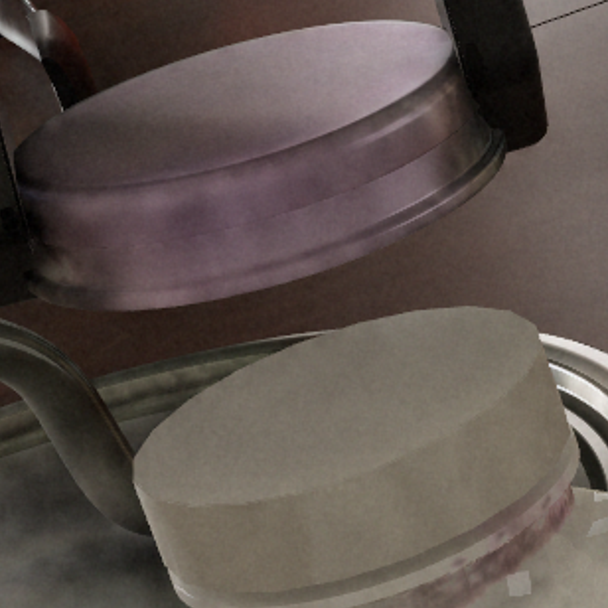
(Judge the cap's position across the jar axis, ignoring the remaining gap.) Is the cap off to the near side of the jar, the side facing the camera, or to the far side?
far
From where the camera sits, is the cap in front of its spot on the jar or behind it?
behind
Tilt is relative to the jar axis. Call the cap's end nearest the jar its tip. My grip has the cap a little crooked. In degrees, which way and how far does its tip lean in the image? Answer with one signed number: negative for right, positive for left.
3°
